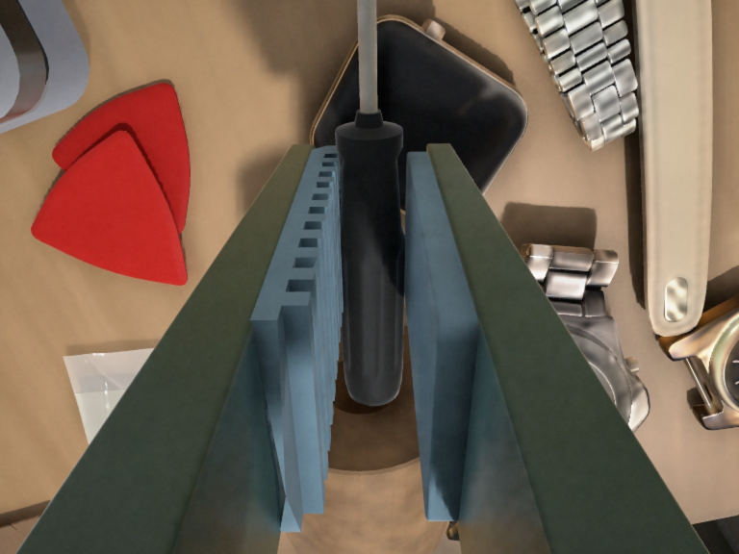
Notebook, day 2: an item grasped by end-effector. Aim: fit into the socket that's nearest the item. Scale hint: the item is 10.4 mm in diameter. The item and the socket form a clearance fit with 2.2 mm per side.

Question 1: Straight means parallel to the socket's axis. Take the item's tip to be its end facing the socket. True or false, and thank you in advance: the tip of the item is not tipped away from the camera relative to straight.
True
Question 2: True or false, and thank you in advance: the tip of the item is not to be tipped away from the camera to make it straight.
False
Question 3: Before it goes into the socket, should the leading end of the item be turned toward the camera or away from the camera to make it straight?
away
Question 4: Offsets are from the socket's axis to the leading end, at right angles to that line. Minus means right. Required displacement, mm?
2.2 mm
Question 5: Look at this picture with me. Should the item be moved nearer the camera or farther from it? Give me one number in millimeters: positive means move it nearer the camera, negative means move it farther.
-4.5 mm
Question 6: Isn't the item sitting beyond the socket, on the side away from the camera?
No
